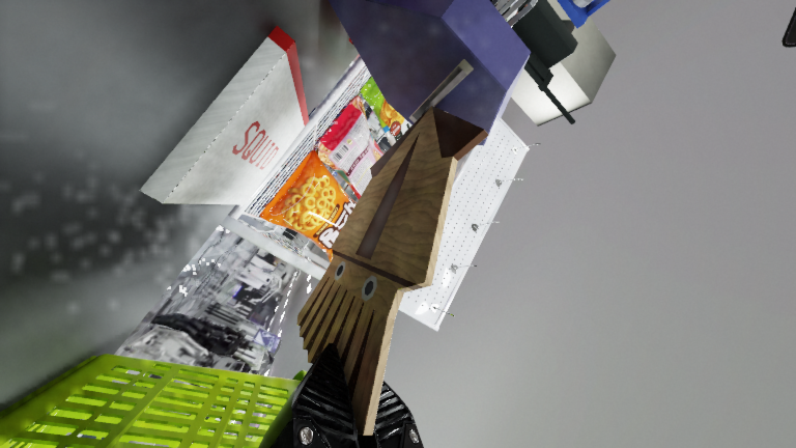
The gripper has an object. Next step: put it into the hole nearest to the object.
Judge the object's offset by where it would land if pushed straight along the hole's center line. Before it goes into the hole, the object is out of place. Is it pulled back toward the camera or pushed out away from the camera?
Pushed out
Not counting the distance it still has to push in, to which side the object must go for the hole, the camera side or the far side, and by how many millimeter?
To the camera side, 7 mm.
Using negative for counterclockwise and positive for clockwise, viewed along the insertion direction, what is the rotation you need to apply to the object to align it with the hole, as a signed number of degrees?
-12°
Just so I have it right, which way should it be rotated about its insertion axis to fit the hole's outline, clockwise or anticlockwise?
Anticlockwise
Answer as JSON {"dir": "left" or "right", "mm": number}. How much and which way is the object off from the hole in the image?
{"dir": "right", "mm": 4}
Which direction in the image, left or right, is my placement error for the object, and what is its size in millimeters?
Right, 4 mm
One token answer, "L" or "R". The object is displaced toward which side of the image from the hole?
R
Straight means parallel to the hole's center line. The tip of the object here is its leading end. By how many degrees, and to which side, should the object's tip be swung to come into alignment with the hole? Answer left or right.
8 degrees, right
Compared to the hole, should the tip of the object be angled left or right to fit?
Right.
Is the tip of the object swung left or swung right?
It's swung left.
